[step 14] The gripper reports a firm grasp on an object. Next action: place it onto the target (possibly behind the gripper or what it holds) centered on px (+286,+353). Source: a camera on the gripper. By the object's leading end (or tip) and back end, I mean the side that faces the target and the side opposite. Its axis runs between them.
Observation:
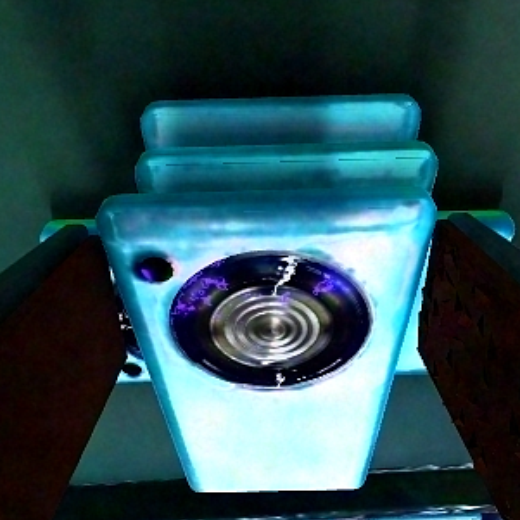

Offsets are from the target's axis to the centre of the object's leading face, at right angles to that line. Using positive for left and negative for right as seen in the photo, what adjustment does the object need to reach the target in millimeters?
-4 mm
